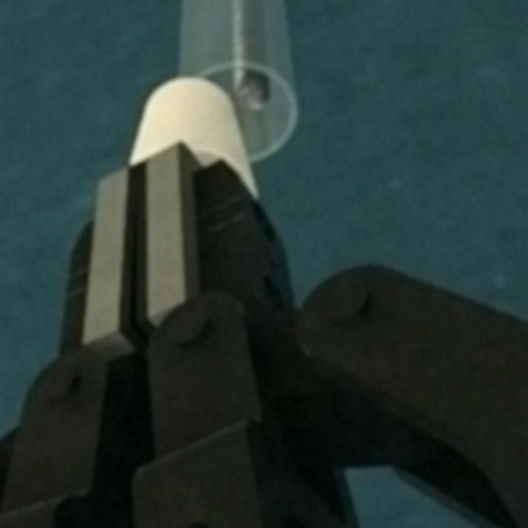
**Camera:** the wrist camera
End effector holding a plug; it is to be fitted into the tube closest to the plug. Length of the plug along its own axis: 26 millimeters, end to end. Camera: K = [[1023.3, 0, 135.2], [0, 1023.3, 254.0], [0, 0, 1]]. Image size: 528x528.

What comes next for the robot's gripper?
Move the plug 8.3 mm to the right and 1.5 mm away from the viewer. Then guide it straight in.
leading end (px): (189, 114)
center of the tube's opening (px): (237, 115)
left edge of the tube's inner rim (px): (183, 116)
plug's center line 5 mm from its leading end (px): (189, 130)
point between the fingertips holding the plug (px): (177, 228)
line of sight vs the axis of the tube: 32.2°
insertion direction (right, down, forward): [0.06, -0.64, 0.77]
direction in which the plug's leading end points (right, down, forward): [0.04, -0.64, 0.76]
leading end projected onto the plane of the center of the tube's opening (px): (189, 109)
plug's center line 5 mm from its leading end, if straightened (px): (189, 130)
